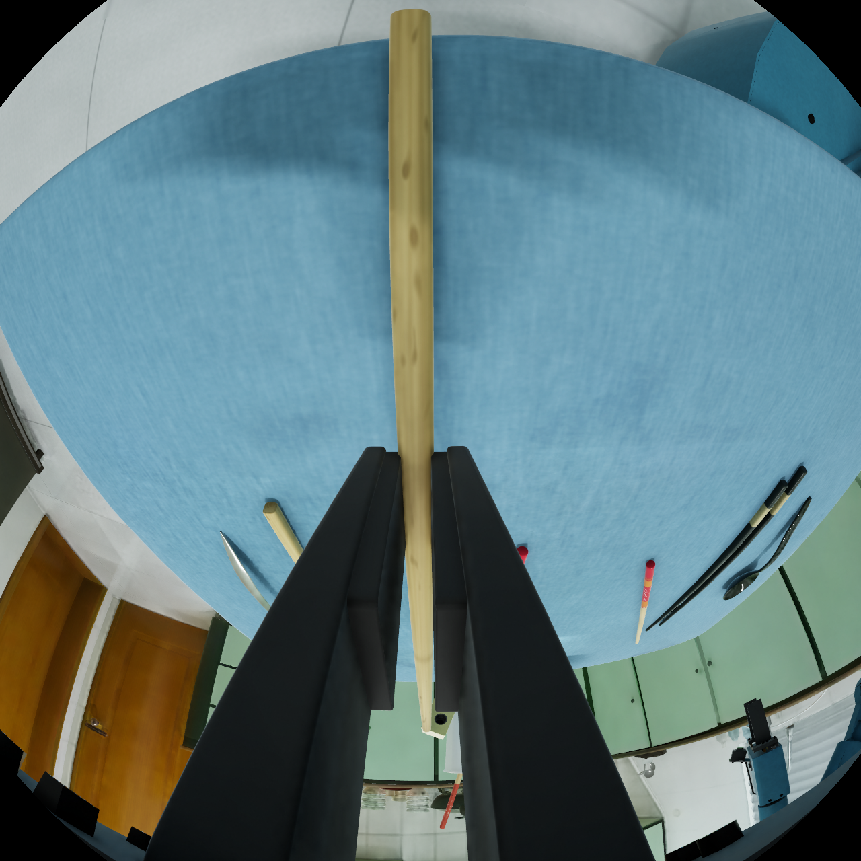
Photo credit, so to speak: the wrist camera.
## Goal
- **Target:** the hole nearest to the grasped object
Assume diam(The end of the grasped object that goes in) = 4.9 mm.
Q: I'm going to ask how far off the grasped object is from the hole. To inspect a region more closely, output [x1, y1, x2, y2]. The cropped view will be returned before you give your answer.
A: [370, 680, 470, 780]
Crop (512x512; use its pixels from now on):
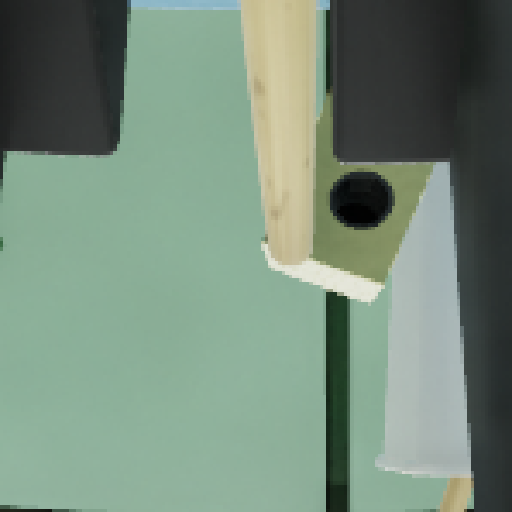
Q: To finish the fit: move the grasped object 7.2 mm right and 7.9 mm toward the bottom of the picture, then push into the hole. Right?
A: Not yet. That move goes the wrong way. Swing the grasped object's back end 15.6 degrees toward the bottom of the picture, pivoting on its leading end. Move the grasped object 7.2 mm right and 7.9 mm toward the top of the picture. Then push it straight in.
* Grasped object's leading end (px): (290,249)
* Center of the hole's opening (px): (361,199)
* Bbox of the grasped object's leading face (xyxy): [268, 230, 312, 268]
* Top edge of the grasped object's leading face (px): (290,230)
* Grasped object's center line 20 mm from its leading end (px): (287,176)
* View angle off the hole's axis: 5.4 degrees
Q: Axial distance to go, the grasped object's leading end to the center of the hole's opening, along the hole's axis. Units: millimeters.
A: Unclear from nearly end-on: about 26 to 50 mm. A side view would settle it.
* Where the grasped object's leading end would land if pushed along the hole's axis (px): (293,267)
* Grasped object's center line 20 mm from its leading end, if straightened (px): (288,235)
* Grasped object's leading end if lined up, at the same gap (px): (369,170)
